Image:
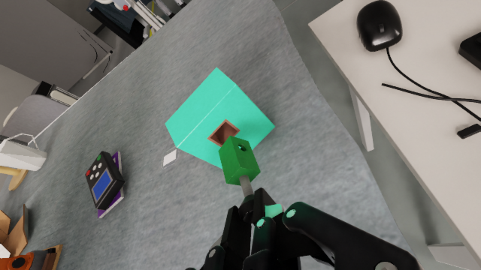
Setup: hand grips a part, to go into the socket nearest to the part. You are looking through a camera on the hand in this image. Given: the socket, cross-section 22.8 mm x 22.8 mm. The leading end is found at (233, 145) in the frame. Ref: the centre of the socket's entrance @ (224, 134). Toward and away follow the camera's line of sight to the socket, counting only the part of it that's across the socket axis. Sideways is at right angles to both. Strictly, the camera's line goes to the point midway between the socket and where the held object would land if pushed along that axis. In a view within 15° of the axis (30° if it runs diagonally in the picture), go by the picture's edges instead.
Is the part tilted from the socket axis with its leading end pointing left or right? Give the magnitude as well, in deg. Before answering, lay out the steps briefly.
Leading end at (233, 145)
50 mm back along its center line: (247, 189)
If it were straight, that would be at (262, 183)
The difference has a component of 15.8 px left
At about 1.24 px/mm, that's 15.8 / 1.24 = 12.7 mm
Its rear end leans asin(12.7 / 50) = 15° that way, so its leading end points right
=> 15° right
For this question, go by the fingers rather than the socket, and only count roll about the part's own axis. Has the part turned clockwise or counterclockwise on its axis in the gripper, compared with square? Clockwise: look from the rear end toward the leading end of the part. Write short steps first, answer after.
Across its leading end, its midline runs from (223, 143) to (242, 148)
Square in the fingers, that would run from (226, 140) to (239, 150)
So it's rolled about 20° counterclockwise
=> counterclockwise
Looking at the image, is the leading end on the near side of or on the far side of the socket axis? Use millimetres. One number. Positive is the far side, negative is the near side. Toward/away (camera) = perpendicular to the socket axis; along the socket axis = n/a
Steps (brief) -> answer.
Leading end at (233, 145), socket at (224, 134)
Gap along the axis ≈ 21.4 mm
Pushed straight in, it lands at (223, 133)
Its miss has a component of 1.2 px to the near side
Scale that way ≈ 0.67 px/mm
Offset = 1.2 / 0.67 = 1.8 mm
=> -1.8
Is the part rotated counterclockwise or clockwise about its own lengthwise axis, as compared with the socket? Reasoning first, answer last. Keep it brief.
Across its leading end, its midline runs from (223, 143) to (242, 148)
Matched to the socket, that would run from (226, 140) to (239, 150)
So it's rolled about 20° counterclockwise
=> counterclockwise
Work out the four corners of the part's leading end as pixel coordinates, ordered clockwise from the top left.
(229, 135), (248, 140), (236, 155), (218, 150)
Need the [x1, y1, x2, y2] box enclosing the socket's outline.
[209, 121, 237, 146]
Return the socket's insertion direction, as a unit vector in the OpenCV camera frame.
[-0.49, -0.58, 0.65]
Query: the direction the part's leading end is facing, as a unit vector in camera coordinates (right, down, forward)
[-0.25, -0.67, 0.70]
